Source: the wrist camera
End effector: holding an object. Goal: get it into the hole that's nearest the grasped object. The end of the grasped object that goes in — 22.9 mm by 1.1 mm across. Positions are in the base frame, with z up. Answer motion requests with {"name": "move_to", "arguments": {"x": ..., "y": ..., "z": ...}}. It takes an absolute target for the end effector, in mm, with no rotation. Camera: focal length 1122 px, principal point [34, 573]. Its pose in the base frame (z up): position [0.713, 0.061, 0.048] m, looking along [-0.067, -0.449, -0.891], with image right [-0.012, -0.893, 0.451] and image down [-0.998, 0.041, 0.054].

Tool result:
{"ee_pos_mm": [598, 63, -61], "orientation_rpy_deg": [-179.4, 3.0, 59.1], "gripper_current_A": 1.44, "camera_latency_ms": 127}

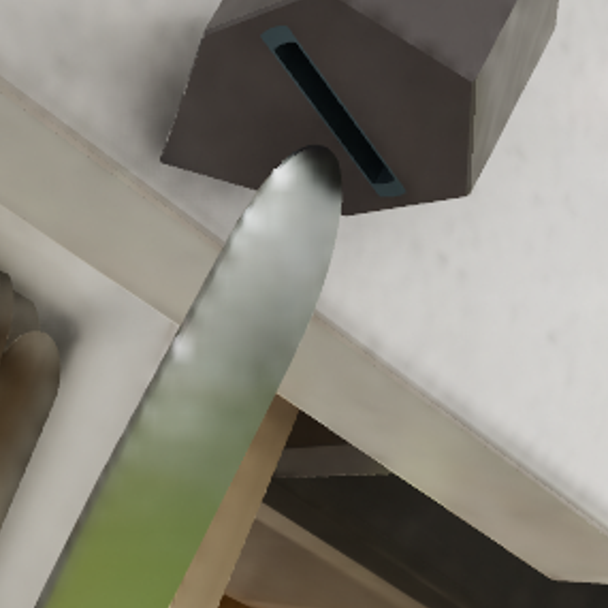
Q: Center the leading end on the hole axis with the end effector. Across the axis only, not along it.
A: {"name": "move_to", "arguments": {"x": 599, "y": 65, "z": -62}}
